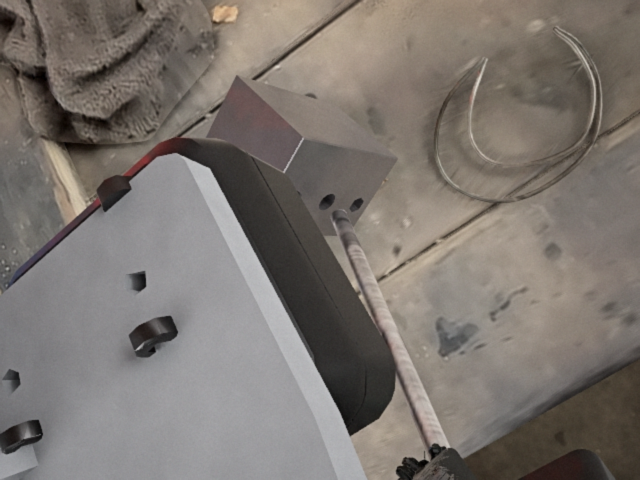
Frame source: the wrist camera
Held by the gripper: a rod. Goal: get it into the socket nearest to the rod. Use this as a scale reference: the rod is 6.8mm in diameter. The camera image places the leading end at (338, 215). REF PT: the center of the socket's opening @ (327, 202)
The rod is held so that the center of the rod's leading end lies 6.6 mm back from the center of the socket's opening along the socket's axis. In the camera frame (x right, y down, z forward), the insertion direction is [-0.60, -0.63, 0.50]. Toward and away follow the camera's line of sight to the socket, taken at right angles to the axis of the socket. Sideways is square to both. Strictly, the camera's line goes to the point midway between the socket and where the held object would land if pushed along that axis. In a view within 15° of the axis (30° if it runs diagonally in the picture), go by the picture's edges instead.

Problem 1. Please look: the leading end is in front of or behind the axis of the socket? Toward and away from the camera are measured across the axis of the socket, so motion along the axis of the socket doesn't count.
Behind

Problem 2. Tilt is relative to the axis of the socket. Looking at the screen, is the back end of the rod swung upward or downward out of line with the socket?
downward

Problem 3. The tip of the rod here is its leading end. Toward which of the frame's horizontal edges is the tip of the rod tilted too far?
Toward the top edge

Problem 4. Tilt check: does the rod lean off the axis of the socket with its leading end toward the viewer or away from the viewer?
Away

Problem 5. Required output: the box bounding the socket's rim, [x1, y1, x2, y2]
[319, 193, 335, 210]

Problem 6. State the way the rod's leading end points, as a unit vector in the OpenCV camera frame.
[-0.25, -0.66, 0.70]

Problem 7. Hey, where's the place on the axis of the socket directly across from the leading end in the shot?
(337, 212)

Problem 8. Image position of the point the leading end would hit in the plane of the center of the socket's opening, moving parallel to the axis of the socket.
(328, 205)
